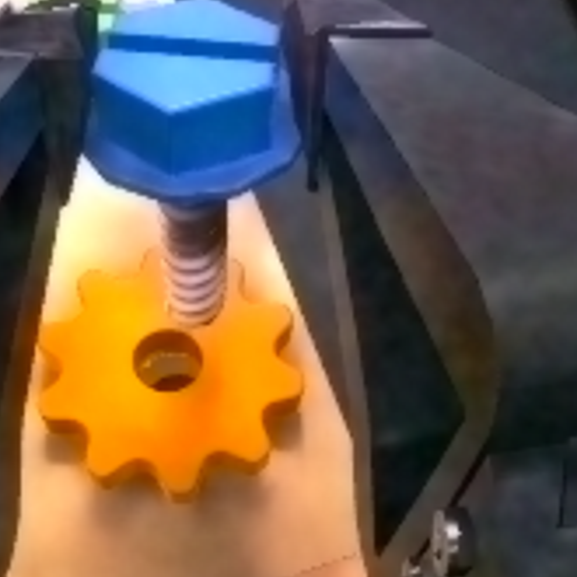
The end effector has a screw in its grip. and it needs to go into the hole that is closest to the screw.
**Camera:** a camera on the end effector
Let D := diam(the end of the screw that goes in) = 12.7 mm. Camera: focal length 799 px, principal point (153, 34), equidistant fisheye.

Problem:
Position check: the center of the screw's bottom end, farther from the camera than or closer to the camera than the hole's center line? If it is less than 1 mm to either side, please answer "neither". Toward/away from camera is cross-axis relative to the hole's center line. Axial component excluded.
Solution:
farther
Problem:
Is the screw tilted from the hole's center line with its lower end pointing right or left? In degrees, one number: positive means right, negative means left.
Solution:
-0.7
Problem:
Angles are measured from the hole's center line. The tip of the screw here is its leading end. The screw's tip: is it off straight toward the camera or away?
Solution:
Toward, by 8.1°.
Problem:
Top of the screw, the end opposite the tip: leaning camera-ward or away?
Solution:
Away
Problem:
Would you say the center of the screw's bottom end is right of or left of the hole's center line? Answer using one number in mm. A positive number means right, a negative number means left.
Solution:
6.1
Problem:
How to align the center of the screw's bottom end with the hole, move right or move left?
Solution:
left
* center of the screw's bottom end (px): (195, 303)
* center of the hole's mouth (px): (167, 360)
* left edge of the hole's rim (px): (132, 362)
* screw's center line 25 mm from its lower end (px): (193, 214)
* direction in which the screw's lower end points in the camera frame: [0.05, 0.82, 0.57]
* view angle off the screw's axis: 36.0 degrees
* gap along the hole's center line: 11.0 mm
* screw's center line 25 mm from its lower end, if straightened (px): (193, 231)
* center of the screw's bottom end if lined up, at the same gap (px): (164, 336)
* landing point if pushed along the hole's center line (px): (196, 329)
